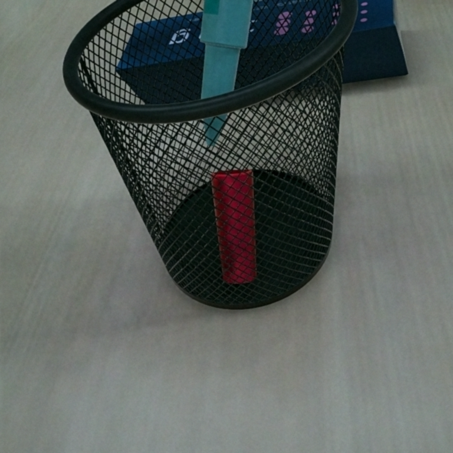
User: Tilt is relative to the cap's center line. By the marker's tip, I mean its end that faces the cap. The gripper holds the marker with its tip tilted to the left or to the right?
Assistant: The tip is tilted to the left.

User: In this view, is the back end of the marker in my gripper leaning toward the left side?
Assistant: No

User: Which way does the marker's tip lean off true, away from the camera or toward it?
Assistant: Away

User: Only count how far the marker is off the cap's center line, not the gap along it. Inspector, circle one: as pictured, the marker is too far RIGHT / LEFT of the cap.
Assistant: Left

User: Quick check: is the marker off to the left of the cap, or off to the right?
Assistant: It's off to the left.

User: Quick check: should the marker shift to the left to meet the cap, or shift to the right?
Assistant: It should shift to the right.
